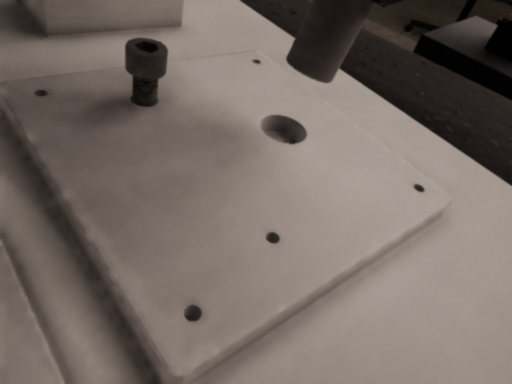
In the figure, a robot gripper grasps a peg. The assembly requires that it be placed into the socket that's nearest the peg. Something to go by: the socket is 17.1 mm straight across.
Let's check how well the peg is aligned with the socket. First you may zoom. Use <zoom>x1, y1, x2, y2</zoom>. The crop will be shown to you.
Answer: <zoom>150, 0, 400, 250</zoom>
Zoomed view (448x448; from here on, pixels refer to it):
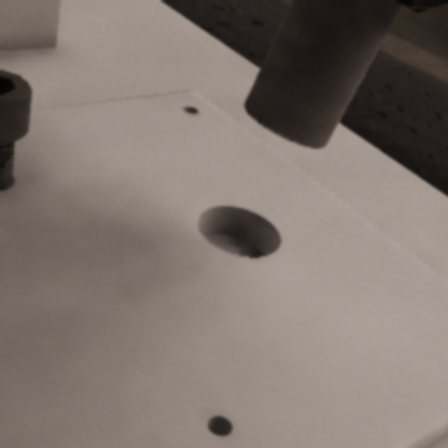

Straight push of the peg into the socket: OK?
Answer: No. Swing the peg's top 8 degrees left and 11 degrees to the near side, pivoting on its leading end. Move the peg 2 mm left and 3 mm to the far side. Then push it straight in.
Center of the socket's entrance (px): [239, 230]
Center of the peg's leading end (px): [284, 127]
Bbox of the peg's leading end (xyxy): [242, 104, 324, 150]
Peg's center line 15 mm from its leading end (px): [326, 43]
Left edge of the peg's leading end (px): [242, 106]
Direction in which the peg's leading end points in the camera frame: [-0.40, 0.77, 0.51]
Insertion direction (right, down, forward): [-0.22, 0.72, 0.66]
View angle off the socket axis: 58 degrees
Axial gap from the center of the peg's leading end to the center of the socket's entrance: 24 mm
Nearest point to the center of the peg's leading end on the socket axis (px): [276, 117]
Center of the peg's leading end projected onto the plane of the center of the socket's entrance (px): [245, 240]
